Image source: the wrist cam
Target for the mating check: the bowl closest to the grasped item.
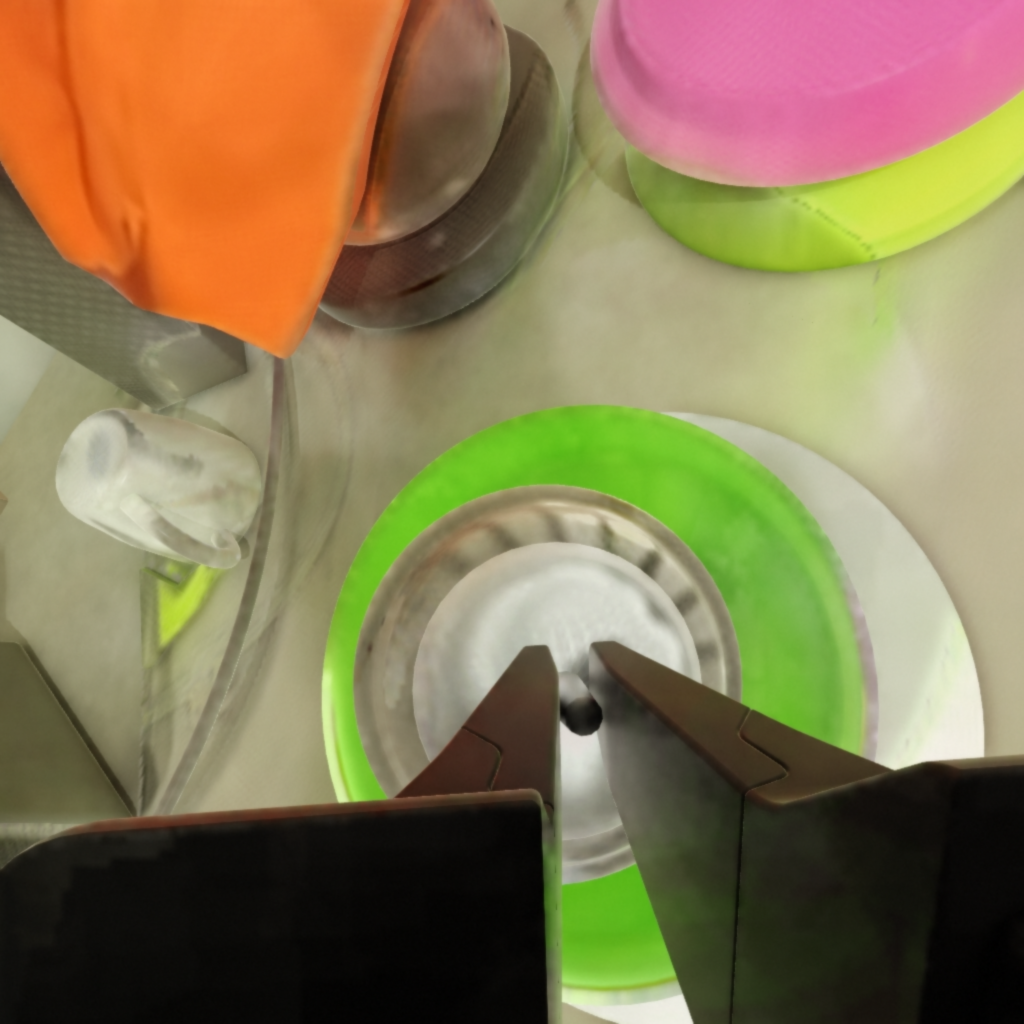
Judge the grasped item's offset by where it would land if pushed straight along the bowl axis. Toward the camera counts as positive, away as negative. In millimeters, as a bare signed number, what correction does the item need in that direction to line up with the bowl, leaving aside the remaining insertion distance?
-15
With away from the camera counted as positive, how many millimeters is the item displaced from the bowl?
-15 mm
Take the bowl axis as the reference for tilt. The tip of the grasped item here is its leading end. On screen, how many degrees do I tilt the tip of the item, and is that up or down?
6°, down
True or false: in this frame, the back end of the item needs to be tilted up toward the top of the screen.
True
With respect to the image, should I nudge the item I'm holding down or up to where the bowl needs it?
up
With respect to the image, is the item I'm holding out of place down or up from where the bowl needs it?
down
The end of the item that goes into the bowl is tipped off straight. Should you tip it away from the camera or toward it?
toward
